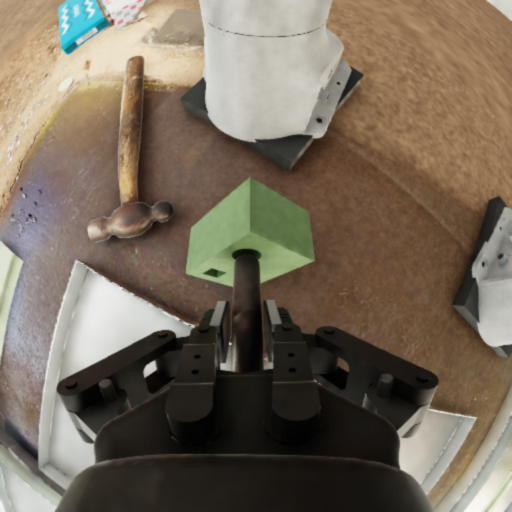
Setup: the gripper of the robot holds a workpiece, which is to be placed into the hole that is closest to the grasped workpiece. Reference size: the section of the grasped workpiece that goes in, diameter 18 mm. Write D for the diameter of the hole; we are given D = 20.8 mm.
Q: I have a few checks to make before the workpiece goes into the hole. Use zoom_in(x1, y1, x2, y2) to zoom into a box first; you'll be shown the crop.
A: zoom_in(160, 210, 310, 360)
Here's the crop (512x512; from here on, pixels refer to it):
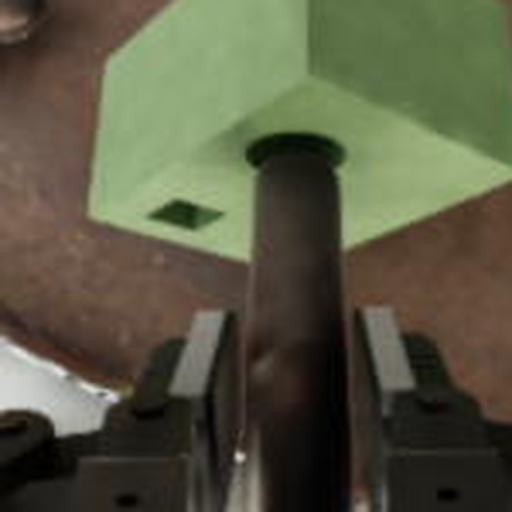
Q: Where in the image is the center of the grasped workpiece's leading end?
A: (296, 173)
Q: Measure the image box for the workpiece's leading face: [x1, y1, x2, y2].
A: [257, 149, 336, 196]
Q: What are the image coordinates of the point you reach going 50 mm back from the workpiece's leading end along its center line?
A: (296, 398)
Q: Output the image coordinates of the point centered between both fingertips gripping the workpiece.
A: (296, 375)
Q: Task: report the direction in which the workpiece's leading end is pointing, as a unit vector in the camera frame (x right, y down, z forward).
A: [-0.02, -0.79, 0.62]
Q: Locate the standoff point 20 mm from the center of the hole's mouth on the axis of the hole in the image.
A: (295, 247)
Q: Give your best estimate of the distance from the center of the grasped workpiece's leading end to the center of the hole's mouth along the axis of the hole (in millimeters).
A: 2.5 mm
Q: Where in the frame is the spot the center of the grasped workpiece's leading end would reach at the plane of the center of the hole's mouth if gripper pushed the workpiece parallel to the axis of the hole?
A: (296, 163)
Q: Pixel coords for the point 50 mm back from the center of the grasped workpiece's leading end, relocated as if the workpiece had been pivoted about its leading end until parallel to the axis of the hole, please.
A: (296, 414)
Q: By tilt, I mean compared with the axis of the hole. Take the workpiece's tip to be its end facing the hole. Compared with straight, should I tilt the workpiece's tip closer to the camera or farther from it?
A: Closer to the camera.
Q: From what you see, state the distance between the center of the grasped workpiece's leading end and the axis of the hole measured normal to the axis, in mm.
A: 3.4 mm
